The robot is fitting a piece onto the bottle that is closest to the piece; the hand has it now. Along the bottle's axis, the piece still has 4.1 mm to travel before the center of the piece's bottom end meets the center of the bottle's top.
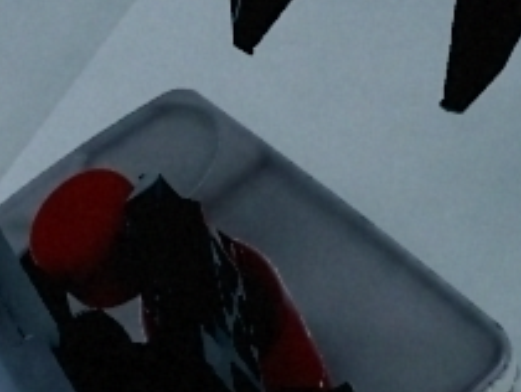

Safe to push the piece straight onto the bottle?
No. Tilt the piece's tail end 7.4 degrees to the right and 2.4 degrees further from the camera, pivoting on its bottom. Shift the piece 13.1 mm to the right and 3.8 mm further from the camera. Then slide it straight on.
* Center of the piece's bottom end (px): (119, 257)
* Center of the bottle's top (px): (162, 230)
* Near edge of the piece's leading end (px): (142, 293)
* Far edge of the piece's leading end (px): (98, 225)
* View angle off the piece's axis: 47.1 degrees
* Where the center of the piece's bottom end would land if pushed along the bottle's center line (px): (126, 266)
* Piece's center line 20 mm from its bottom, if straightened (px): (82, 207)
